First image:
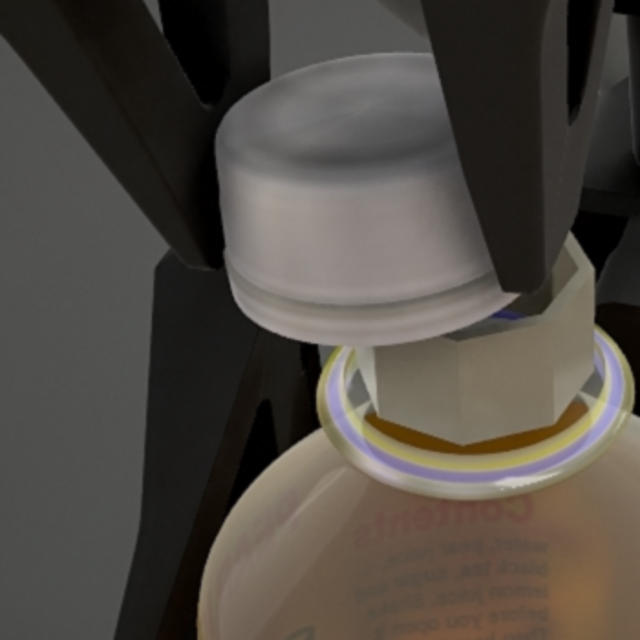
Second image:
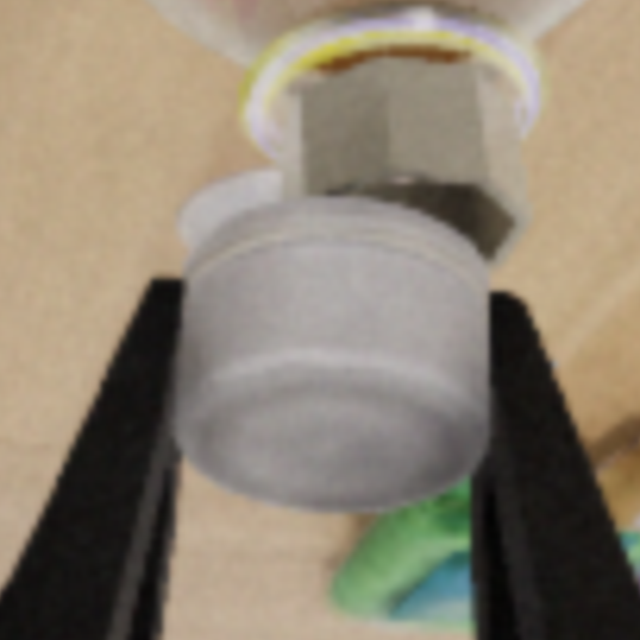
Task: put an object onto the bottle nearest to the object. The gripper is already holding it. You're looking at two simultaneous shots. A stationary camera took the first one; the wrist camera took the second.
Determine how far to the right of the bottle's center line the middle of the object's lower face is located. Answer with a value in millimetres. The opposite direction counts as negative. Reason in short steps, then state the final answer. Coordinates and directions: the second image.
Leading end at (336, 288), bottle at (406, 235)
Gap along the axis ≈ 2.7 mm
Pushed straight on, it lands at (334, 263)
Its miss has a component of 74.2 px to the left
Scale that way ≈ 10.33 px/mm
Offset = 74.2 / 10.33 = 7.2 mm
So: -7.2
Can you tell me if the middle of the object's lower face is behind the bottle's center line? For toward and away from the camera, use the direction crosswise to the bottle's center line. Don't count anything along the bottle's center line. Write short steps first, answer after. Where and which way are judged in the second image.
The second image: leading end at (336, 288), bottle at (406, 235)
The first image: leading end at (387, 261), bottle at (470, 265)
Let g be the gap along the axis, d the offset away from the second image's camera, and s the offset to the right in the second image
s ≈ -7.2 mm
In the second image it looks 4.3 mm out along the axis: 0.87 g + 0.49 d + 0.01 s = 4.3
In the first image it looks 0.7 mm out along the axis: 0.82 g - 0.56 d - 0.12 s = 0.7
Solving: g = 2.7 mm, d = 4.2 mm
So: Yes
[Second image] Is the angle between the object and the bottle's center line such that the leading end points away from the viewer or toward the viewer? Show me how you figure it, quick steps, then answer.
If it were straight, the object would be seen about 62° from end-on
It's seen about 58° from end-on
Its rear end leans 62 - 58 = 4° toward the viewer, so its leading end points away from the viewer
So: Away
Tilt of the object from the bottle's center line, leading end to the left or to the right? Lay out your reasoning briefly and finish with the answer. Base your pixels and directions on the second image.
Leading end at (336, 288)
10 mm back along its center line: (332, 385)
If it were straight, that would be at (341, 389)
The difference has a component of 8.5 px to the left
At about 10.91 px/mm, that's 8.5 / 10.91 = 0.8 mm
Its rear end leans asin(0.8 / 10) = 5° that way, so its leading end points to the right
So: Right
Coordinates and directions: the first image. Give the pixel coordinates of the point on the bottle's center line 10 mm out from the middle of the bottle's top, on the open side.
(467, 178)
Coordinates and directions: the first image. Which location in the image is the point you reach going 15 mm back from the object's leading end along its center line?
(369, 119)
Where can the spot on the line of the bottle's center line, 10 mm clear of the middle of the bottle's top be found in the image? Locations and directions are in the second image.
(416, 334)
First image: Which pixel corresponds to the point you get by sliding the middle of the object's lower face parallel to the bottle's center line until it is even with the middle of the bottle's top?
(389, 284)
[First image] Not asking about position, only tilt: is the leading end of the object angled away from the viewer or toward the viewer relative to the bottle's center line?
Toward
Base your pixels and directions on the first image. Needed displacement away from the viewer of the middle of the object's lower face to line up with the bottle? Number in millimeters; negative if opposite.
2.4
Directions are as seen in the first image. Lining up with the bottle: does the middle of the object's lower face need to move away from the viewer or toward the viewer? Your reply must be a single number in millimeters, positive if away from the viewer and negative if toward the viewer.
2.4
